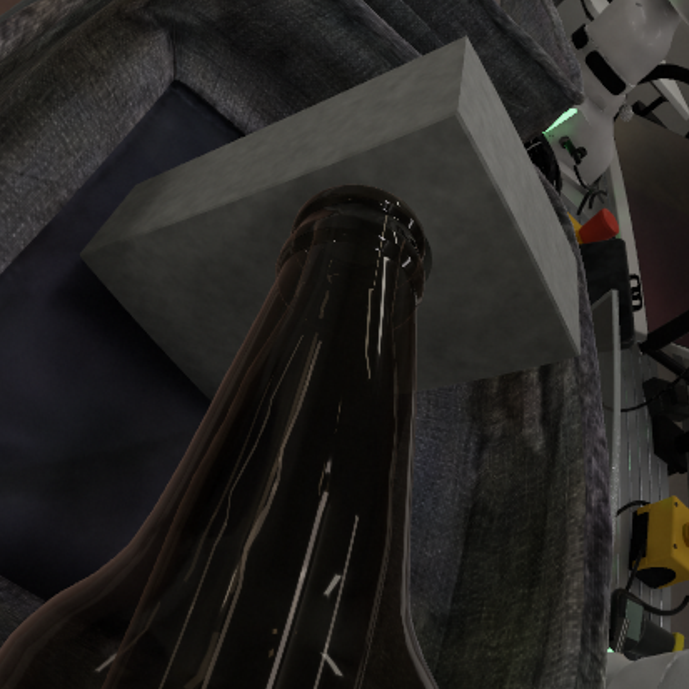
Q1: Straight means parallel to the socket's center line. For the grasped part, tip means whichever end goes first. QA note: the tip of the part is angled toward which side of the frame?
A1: Left

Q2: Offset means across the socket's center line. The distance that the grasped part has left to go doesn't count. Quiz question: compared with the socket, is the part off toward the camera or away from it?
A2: Toward it

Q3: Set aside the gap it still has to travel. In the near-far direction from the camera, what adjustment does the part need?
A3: Move it farther from the camera.

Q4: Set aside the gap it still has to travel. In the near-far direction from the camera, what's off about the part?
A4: It's too near the camera.
